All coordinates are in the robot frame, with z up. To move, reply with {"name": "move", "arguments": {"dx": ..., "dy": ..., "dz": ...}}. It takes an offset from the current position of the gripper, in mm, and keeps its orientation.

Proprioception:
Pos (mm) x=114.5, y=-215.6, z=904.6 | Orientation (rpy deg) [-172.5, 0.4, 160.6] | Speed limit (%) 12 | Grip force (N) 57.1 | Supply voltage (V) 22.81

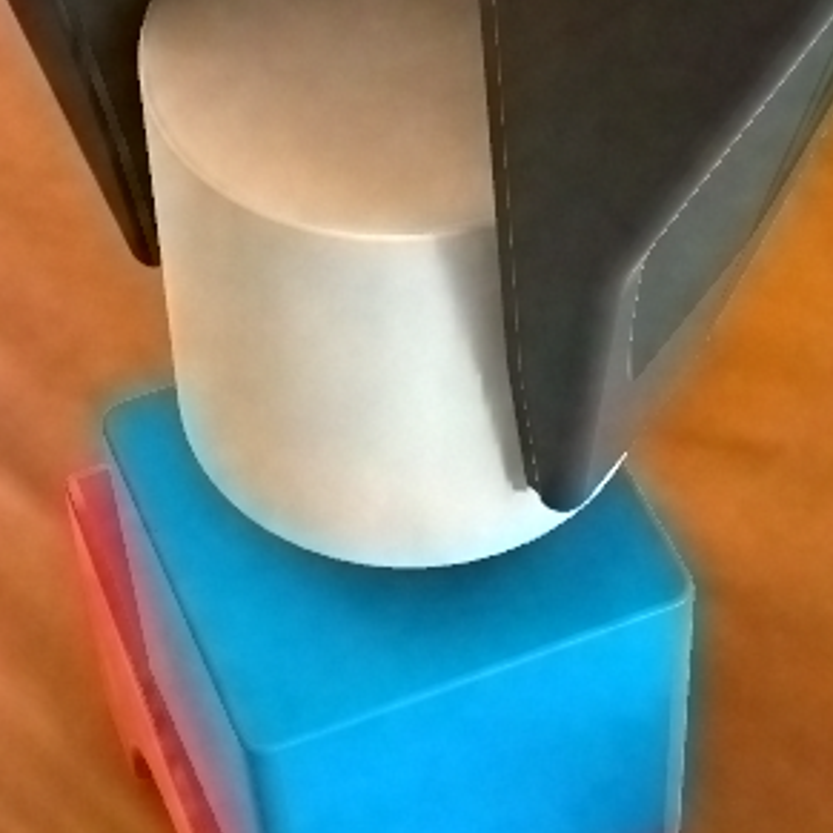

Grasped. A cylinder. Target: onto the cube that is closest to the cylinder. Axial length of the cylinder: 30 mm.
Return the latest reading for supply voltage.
22.81 V

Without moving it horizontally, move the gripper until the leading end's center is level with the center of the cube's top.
{"name": "move", "arguments": {"dx": 0.0, "dy": 0.0, "dz": -8.5}}
